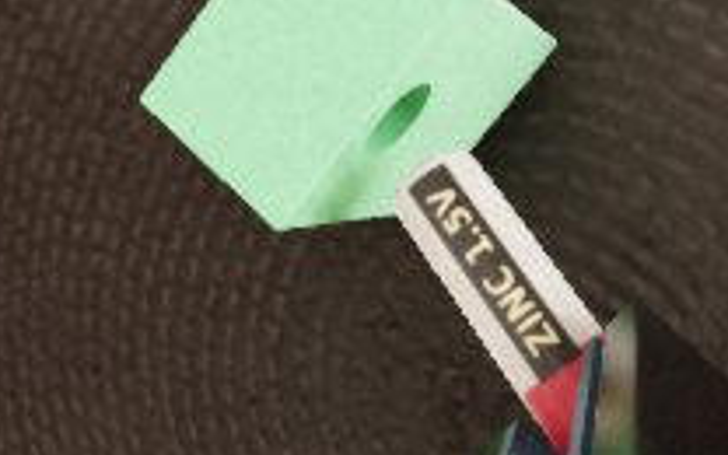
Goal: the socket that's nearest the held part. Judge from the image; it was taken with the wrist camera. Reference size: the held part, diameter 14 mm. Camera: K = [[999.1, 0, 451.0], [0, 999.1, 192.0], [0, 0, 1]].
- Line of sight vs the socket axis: 73°
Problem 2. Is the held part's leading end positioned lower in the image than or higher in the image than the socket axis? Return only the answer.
Lower
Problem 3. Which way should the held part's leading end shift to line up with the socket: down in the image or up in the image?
Up
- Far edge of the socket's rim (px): (407, 130)
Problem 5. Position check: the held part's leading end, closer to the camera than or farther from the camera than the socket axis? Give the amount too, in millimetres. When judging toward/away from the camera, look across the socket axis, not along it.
Closer, 1 mm
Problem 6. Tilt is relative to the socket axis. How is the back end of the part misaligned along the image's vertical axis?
Tilted down
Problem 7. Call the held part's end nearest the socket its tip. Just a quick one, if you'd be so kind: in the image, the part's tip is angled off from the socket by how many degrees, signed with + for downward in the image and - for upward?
-11°
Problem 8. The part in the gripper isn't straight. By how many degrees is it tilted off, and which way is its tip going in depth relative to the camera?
15°, tip away from the camera
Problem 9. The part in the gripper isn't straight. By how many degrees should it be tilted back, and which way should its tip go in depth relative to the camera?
15°, tip toward the camera
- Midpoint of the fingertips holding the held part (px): (608, 427)
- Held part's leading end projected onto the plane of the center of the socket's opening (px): (381, 134)
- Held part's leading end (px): (430, 178)
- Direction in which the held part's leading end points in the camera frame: [-0.52, -0.73, 0.44]
